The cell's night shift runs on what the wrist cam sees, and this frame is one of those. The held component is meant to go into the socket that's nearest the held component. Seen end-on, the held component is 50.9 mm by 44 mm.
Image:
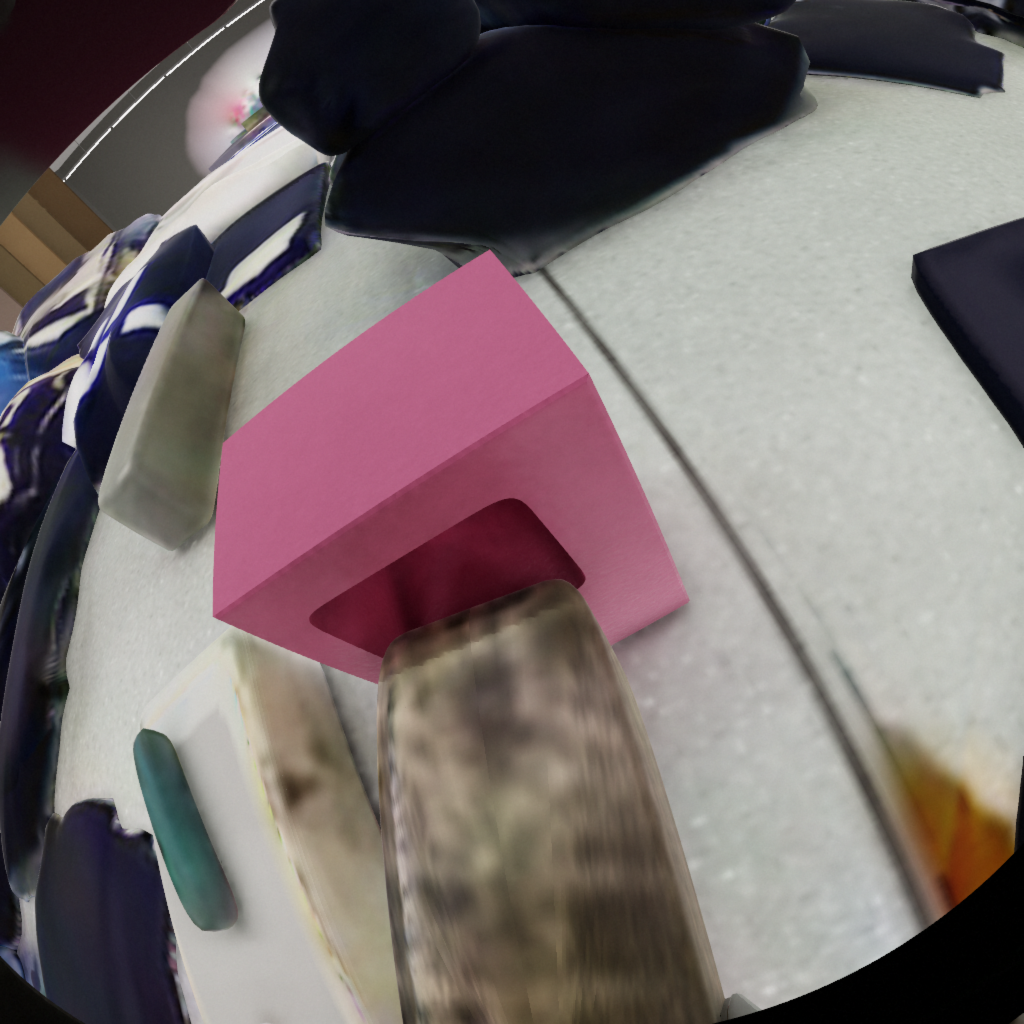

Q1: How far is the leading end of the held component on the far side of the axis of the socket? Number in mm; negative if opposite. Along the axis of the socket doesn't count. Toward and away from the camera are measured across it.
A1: +17.0
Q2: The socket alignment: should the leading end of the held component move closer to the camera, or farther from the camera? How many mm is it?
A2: 17.0 mm closer
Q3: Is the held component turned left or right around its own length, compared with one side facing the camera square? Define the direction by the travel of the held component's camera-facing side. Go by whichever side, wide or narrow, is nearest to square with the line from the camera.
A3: Left
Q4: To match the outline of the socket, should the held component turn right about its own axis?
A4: No
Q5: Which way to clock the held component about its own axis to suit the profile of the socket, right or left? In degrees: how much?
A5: 5° left
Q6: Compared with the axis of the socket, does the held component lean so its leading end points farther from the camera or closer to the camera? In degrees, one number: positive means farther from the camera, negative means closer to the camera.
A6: +6
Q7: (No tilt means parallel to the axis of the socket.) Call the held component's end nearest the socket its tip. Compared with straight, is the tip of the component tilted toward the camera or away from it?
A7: The tip is tilted 6° away from the camera.
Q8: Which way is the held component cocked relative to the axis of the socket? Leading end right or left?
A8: Right
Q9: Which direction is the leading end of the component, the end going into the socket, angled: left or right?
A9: right
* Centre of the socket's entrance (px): (456, 601)
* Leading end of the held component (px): (502, 637)
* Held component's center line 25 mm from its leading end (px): (519, 730)
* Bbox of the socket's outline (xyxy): [298, 488, 591, 673]
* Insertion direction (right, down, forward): [-0.31, -0.73, 0.61]
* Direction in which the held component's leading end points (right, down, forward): [-0.16, -0.69, 0.70]
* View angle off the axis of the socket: 59°
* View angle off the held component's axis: 58°
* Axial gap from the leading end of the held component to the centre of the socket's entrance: 3.8 mm
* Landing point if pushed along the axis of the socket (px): (497, 624)
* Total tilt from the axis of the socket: 10°
